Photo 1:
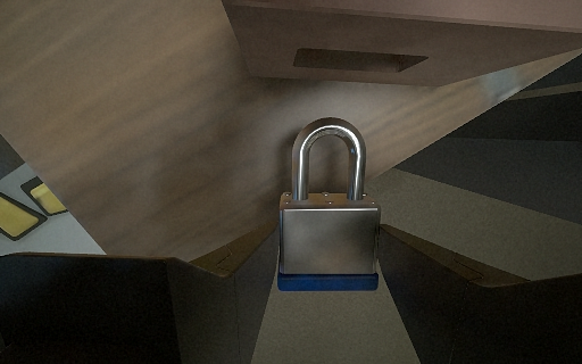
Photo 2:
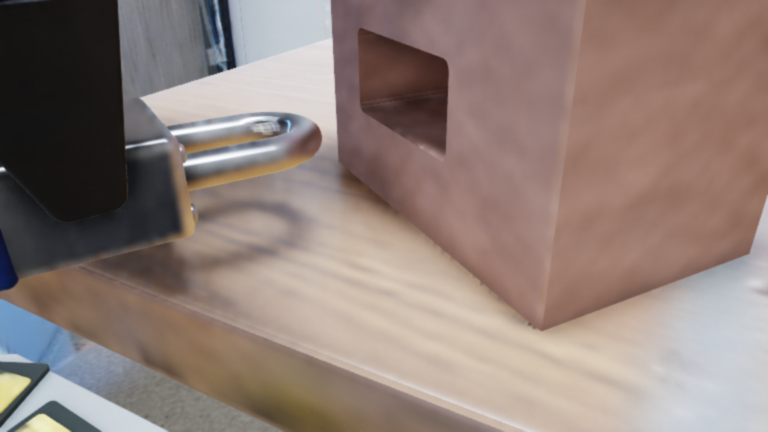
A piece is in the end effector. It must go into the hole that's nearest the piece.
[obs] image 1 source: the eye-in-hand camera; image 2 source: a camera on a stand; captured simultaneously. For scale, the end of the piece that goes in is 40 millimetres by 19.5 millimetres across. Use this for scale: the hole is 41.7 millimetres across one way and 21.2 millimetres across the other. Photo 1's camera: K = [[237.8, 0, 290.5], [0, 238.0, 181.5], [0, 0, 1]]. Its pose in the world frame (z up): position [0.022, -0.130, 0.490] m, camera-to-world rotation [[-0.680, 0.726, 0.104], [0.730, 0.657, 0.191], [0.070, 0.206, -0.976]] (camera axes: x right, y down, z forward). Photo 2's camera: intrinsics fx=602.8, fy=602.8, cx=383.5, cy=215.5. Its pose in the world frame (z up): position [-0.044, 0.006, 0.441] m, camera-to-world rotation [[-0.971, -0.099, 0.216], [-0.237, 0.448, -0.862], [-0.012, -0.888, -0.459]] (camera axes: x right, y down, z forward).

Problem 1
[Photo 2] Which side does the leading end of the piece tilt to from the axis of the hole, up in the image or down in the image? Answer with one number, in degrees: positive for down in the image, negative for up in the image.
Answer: -0.9
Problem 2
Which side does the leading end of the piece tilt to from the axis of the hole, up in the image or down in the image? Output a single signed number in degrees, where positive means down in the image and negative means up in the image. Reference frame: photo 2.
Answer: -0.9
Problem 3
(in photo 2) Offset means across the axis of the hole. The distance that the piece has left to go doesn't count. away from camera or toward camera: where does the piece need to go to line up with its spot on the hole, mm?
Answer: toward camera, 8 mm
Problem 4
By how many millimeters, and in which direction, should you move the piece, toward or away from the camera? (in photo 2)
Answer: 8 mm toward the camera
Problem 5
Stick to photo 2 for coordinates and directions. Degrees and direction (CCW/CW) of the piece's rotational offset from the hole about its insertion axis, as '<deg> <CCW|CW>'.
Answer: 3.6 CCW
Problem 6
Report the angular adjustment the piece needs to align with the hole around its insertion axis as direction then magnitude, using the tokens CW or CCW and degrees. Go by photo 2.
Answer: CW 3.6
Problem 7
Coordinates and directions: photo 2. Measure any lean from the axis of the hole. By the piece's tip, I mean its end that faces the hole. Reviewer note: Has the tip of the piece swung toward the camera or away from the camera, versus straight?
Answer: The tip has swung 1.9° away from the camera.
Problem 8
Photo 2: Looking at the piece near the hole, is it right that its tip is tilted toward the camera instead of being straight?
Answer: No
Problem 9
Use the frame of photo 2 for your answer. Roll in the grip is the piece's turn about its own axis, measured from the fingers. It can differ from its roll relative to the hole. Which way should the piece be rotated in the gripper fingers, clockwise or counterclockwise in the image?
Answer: Counterclockwise
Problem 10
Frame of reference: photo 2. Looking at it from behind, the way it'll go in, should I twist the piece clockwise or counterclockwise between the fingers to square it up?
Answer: counterclockwise
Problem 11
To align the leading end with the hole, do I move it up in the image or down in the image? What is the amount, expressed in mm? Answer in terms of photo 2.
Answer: up, 6 mm
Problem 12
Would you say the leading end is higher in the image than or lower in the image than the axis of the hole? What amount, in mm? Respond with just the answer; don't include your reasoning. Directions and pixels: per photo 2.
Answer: lower, 6 mm
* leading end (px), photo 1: (330, 117)
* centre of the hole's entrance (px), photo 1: (354, 62)
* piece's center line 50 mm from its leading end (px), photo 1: (326, 235)
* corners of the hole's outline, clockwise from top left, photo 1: (297, 47), (432, 56), (397, 73), (292, 66)
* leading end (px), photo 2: (316, 129)
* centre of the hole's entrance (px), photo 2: (397, 89)
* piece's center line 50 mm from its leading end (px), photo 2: (76, 175)
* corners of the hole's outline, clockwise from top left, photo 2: (357, 26), (449, 60), (445, 163), (360, 110)
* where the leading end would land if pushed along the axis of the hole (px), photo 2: (387, 117)
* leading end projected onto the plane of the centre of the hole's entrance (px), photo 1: (334, 67)
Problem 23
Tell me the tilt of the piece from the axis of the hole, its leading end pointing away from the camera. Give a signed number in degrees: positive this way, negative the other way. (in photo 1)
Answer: -0.8
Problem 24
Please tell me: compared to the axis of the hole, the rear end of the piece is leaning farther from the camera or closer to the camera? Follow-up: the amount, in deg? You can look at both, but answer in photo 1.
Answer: farther, 0.8°
